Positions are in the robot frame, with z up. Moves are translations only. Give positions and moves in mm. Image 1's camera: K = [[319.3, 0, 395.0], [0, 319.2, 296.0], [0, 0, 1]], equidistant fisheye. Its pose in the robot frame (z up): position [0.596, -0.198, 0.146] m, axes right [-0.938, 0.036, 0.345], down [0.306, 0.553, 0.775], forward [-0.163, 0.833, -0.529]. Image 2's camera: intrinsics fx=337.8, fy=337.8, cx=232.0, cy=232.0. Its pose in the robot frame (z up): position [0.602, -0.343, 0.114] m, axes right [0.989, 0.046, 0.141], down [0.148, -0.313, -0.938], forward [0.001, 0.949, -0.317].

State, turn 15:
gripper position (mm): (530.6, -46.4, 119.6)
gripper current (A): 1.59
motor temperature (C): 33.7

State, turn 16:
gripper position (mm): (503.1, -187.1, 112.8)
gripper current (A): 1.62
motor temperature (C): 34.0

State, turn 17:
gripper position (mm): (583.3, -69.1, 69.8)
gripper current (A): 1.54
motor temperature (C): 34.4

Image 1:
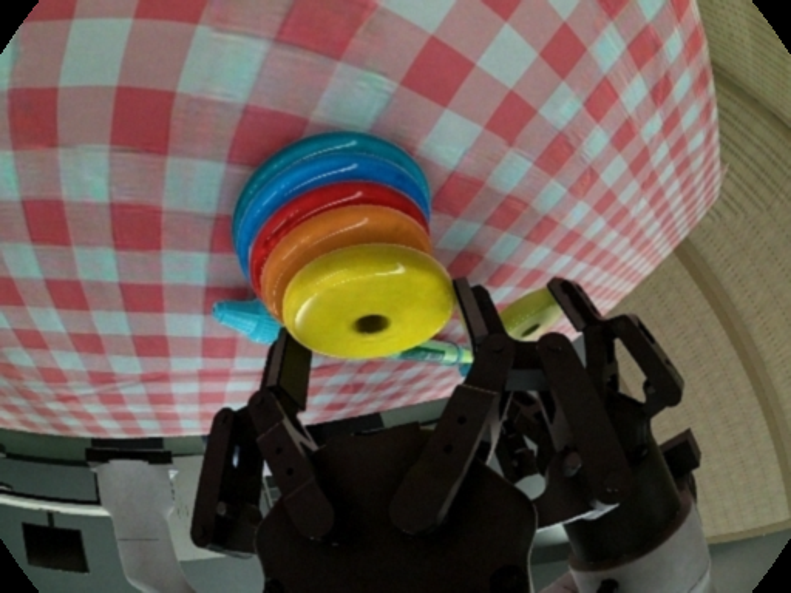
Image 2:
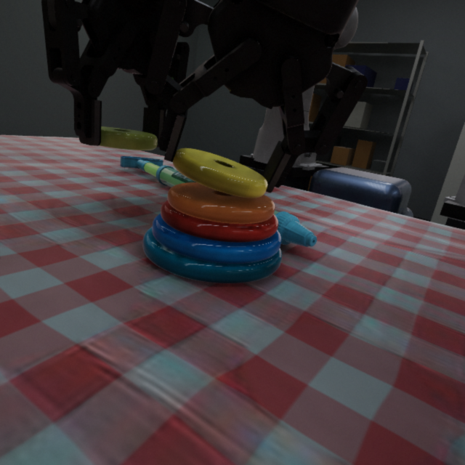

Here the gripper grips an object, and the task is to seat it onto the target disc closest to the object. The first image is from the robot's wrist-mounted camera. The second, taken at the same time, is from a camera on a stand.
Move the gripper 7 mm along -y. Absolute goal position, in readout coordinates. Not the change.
(583.3, -76.1, 69.8)
